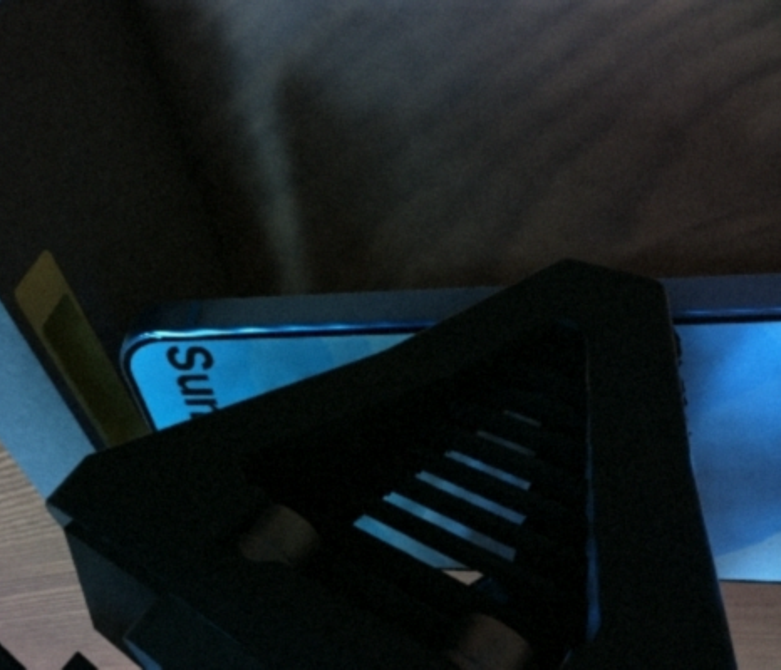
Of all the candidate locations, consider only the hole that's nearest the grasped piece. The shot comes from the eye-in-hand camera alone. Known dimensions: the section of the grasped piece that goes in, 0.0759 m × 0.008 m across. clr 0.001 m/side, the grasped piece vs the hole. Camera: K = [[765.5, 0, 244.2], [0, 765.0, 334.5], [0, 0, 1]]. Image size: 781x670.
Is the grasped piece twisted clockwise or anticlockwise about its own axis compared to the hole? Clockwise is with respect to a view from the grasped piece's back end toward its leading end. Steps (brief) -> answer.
Across its leading end, its midline runs from [164, 468] to [172, 435]
Matched to the hole, that would run from [164, 467] to [173, 436]
So it's rolled about 2° anticlockwise
=> anticlockwise
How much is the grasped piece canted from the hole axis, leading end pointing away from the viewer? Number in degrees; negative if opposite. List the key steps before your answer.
If it were straight, the grasped piece would be seen about 61° from end-on
It's seen about 70° from end-on
Its back end leans 70 - 61 = 9° away from the viewer, so its leading end points toward the viewer
=> -9
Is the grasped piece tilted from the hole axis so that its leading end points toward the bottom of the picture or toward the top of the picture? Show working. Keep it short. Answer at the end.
Leading end at [168, 451]
50 mm back along its center line: [422, 452]
If it were straight, that would be at [418, 469]
The difference has a component of 18.2 px toward the top of the picture
At about 5.58 px/mm, that's 18.2 / 5.58 = 3.3 mm
Its back end leans asin(3.3 / 50) = 4° that way, so its leading end points toward the bottom of the picture
=> down
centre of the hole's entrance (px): [135, 449]
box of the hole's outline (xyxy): [40, 290, 201, 570]
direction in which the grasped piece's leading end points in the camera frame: [-0.97, 0.03, 0.24]
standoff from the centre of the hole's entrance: 7.8 mm
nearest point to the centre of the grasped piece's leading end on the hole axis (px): [168, 452]
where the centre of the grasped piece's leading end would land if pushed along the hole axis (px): [135, 449]
